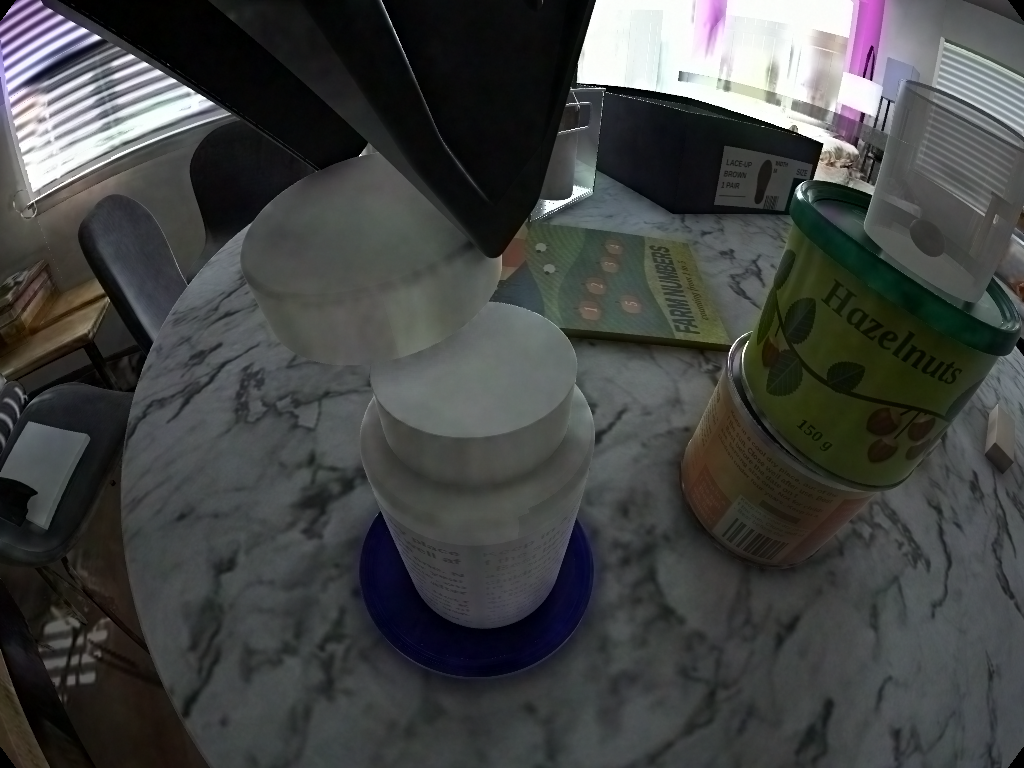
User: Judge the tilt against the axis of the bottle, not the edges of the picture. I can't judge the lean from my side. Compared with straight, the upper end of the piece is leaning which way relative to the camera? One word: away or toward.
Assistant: toward
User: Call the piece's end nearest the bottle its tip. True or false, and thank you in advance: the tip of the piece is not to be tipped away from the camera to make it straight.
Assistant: True
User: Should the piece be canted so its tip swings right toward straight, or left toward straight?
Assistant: Left
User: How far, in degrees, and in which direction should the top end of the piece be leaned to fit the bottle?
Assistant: 3.6° to the right
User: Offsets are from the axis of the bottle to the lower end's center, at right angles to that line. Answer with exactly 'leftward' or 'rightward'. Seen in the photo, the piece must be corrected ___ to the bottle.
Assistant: rightward
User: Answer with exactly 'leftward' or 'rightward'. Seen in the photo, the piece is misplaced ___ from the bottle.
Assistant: leftward
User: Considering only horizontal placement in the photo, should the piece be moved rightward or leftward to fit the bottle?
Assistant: It should be moved rightward.
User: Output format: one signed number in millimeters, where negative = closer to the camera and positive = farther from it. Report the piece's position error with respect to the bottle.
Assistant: 11.6
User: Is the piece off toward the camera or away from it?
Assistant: away
